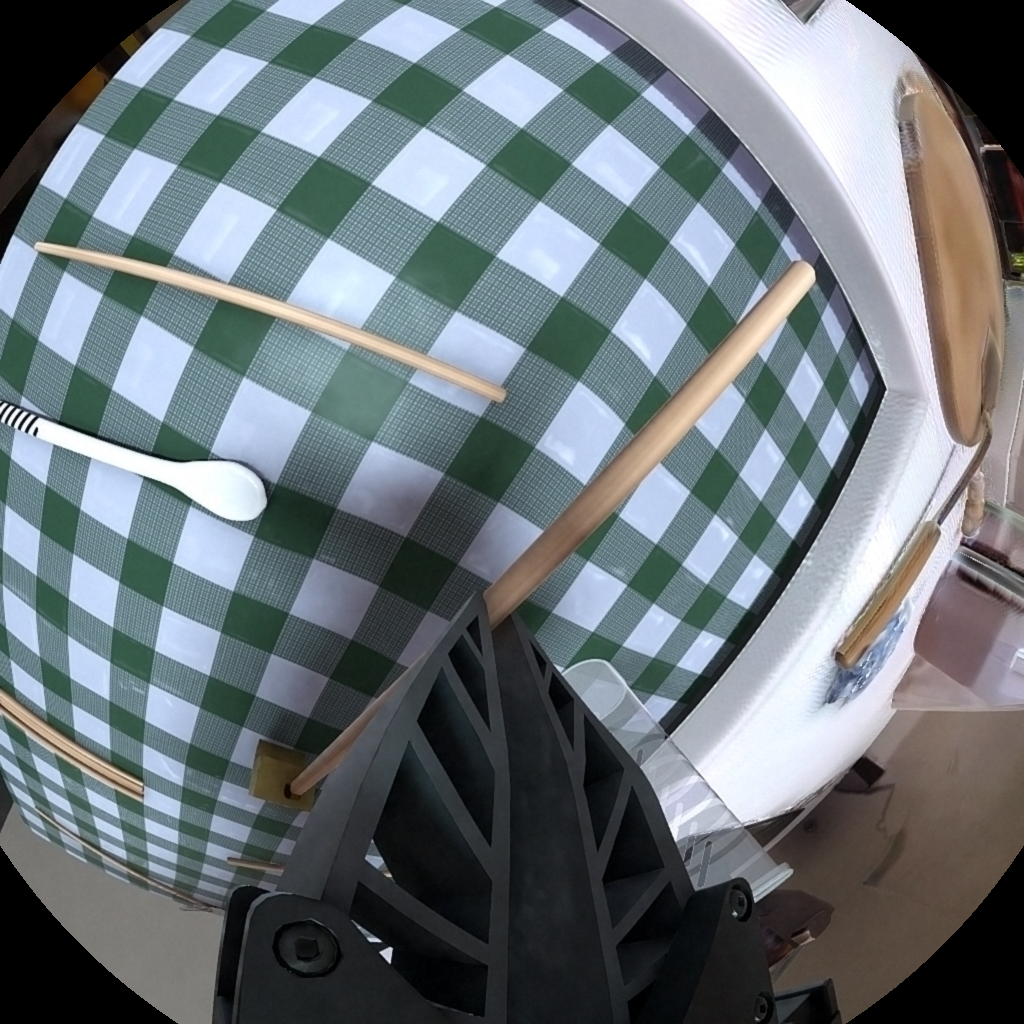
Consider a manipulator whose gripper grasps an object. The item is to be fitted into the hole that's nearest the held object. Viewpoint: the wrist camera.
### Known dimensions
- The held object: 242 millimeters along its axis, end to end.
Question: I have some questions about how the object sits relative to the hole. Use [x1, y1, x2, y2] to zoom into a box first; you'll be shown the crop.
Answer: [250, 750, 350, 850]
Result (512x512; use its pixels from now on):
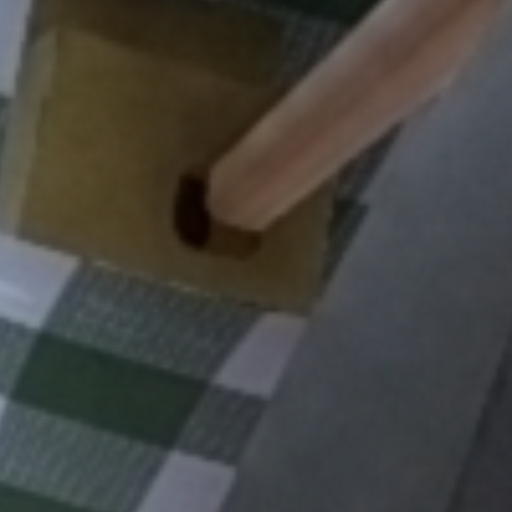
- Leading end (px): (237, 198)
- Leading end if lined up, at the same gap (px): (226, 211)
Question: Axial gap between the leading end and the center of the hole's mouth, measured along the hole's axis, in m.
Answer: Hard to tell from nearly end-on: probably 0.0010 to 0.0240 m. A side view would settle it.
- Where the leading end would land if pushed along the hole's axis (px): (231, 198)
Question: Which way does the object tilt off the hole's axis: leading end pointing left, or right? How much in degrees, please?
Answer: Left, 1 degree
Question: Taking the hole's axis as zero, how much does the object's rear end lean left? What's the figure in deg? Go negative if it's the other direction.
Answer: -1
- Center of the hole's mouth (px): (220, 211)
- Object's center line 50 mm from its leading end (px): (373, 79)
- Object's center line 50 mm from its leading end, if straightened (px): (350, 196)
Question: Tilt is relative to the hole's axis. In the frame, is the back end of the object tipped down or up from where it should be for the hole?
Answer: up
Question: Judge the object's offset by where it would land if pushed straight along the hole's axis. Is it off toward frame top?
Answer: Yes
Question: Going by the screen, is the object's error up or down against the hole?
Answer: The error is up on the screen.
